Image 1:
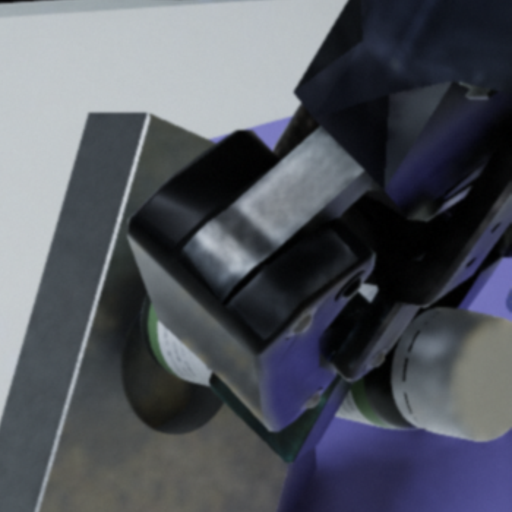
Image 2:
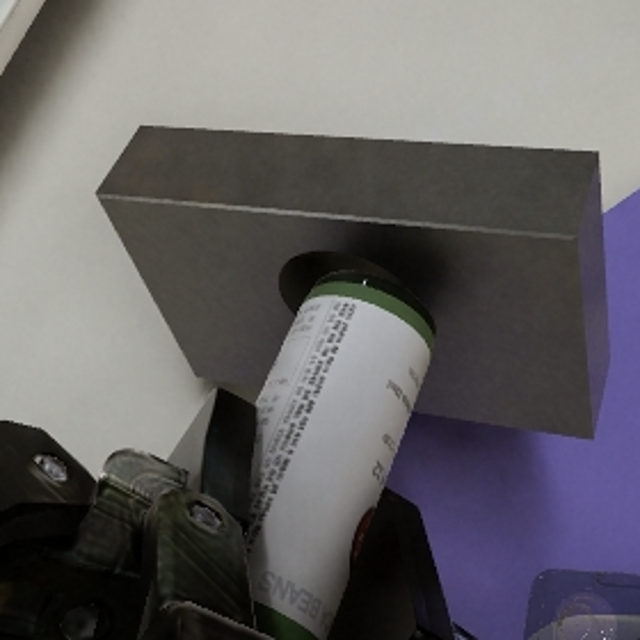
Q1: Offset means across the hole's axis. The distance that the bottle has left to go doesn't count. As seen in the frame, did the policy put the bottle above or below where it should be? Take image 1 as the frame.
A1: Above

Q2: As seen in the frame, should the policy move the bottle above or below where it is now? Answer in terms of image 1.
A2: Below

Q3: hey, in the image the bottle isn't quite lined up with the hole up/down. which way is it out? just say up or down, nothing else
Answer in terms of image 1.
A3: up

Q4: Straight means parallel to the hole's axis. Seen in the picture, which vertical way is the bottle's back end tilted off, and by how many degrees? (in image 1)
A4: Down, 4°

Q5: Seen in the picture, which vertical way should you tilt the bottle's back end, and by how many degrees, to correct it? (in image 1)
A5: Up, 4°

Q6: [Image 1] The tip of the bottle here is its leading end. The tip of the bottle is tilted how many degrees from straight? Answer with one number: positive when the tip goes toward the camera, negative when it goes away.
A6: +4°

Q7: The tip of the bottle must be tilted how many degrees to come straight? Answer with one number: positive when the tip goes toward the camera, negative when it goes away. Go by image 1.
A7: -4°

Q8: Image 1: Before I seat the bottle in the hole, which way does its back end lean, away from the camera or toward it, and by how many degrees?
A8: Away from the camera, by 4 degrees.

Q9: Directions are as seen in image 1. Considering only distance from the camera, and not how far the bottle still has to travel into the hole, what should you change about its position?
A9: Move it farther from the camera
